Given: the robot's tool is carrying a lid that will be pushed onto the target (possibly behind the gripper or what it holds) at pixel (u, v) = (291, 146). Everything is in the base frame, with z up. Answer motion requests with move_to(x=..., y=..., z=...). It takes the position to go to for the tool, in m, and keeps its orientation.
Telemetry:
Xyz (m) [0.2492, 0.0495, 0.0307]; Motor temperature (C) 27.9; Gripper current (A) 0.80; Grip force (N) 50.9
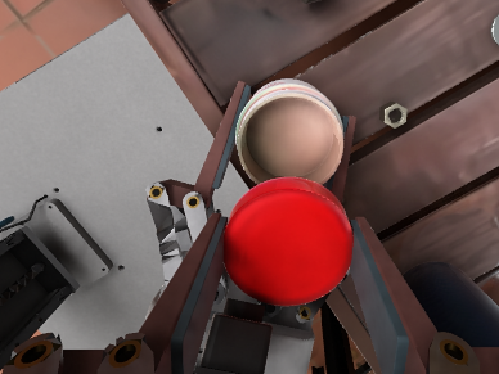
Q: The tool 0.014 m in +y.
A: move_to(x=0.2492, y=0.0635, z=0.0307)
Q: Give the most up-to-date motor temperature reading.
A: 27.9 C
